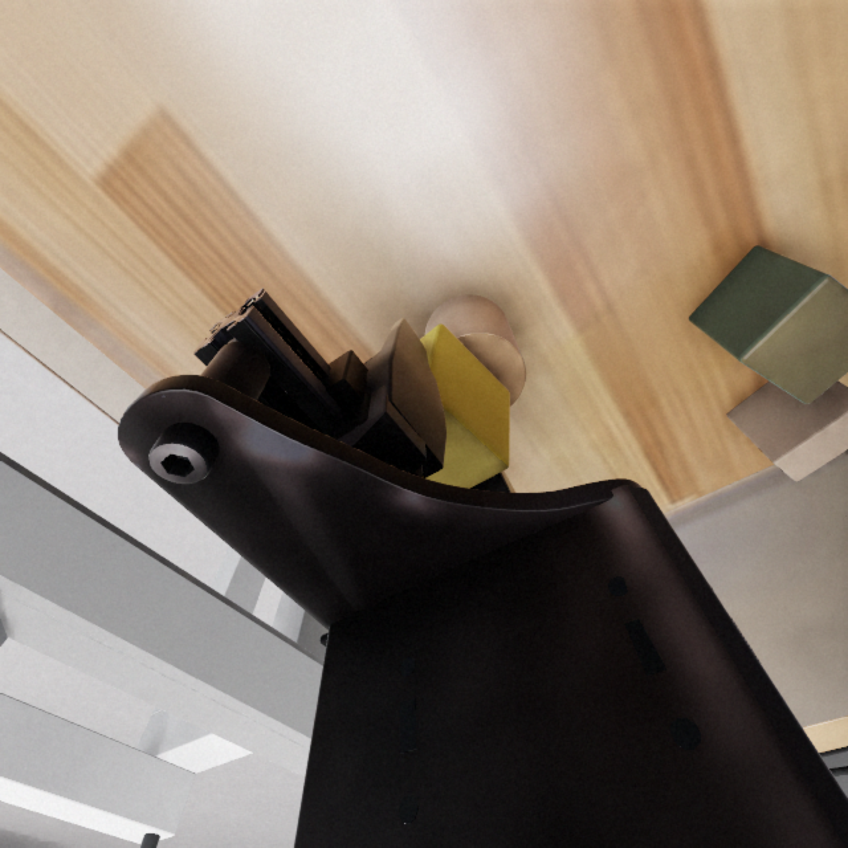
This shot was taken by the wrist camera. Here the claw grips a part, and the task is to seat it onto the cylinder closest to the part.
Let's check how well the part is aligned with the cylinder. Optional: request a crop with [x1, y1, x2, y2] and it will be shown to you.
[310, 190, 580, 460]
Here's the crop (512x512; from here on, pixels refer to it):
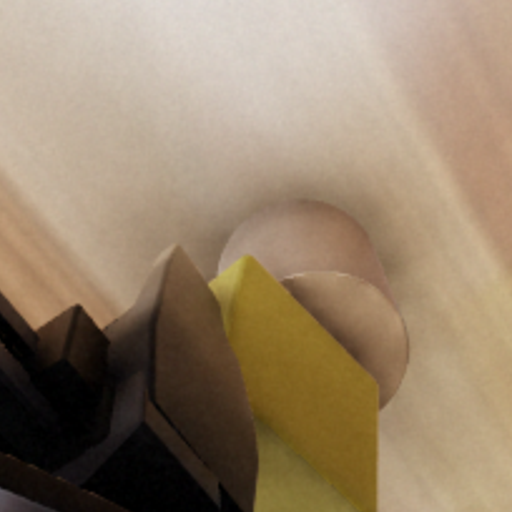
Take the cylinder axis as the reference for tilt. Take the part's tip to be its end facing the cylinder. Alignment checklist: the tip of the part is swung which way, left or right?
right
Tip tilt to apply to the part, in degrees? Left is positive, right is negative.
+10°
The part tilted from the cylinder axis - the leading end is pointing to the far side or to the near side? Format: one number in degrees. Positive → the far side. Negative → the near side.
-4
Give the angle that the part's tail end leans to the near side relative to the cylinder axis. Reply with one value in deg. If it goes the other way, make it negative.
-4
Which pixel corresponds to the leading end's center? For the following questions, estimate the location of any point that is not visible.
(240, 374)
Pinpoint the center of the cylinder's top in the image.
(314, 361)
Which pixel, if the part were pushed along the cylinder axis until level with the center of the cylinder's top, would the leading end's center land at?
(239, 362)
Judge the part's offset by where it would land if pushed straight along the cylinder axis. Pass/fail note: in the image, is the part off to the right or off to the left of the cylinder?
Off to the left
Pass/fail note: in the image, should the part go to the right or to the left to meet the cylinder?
To the right
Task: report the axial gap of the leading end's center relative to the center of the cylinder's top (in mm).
4
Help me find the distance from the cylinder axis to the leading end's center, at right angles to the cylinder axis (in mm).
11
